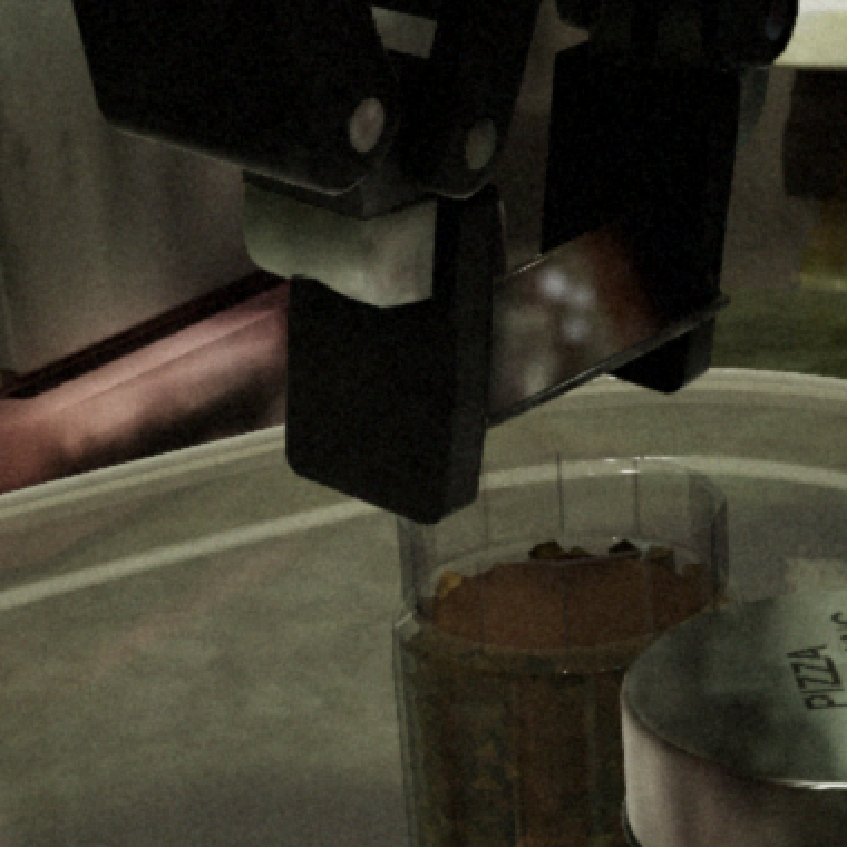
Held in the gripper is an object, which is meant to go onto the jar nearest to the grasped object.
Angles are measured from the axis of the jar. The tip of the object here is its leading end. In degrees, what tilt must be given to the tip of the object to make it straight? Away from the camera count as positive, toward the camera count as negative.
+16°

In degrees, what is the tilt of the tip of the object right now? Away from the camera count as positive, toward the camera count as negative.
-16°

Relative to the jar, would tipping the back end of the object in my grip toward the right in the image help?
Yes
